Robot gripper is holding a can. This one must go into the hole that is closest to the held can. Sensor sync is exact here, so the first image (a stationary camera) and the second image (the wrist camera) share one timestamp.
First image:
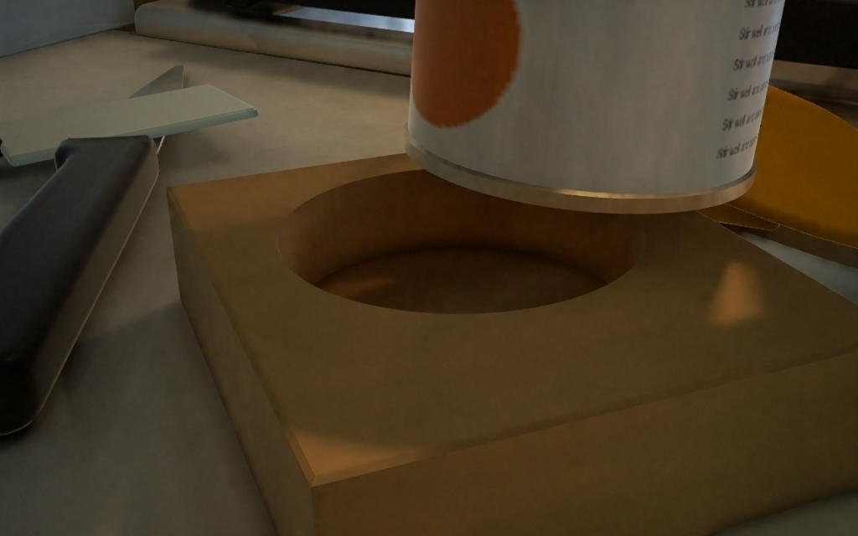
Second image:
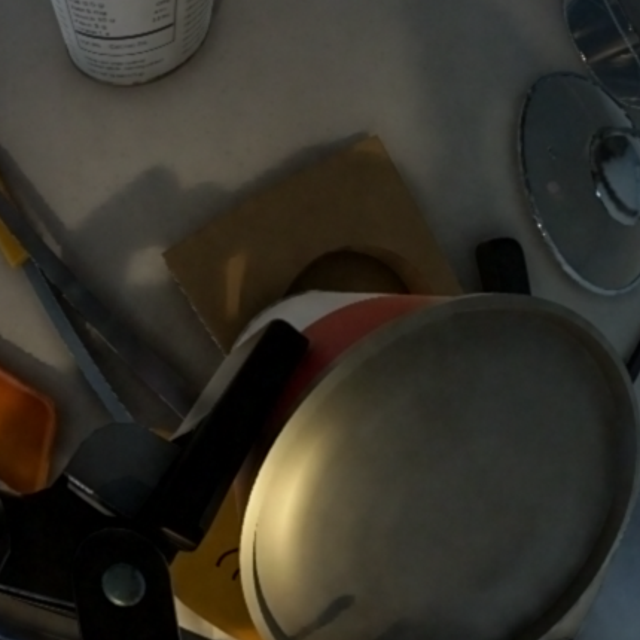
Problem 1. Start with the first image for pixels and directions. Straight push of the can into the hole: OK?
No. Tilt the can's rear end 5 degrees left and 2 degrees closer to the camera, pivoting on its leading end. Move the can 25 mm left and 17 mm closer to the camera. Then push it straight in.
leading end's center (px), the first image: (575, 152)
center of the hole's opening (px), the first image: (459, 229)
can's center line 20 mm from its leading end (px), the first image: (587, 61)
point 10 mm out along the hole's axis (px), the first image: (459, 184)
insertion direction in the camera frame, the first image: [0.02, 0.90, 0.43]
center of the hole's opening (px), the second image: (365, 335)
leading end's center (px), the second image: (322, 389)
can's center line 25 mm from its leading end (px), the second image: (340, 405)
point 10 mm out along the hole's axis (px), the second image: (374, 336)
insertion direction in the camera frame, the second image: [-0.42, -0.08, 0.90]
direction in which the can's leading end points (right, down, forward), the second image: [-0.35, -0.13, 0.93]
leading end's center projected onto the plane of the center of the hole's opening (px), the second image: (314, 384)
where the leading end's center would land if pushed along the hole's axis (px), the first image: (573, 201)
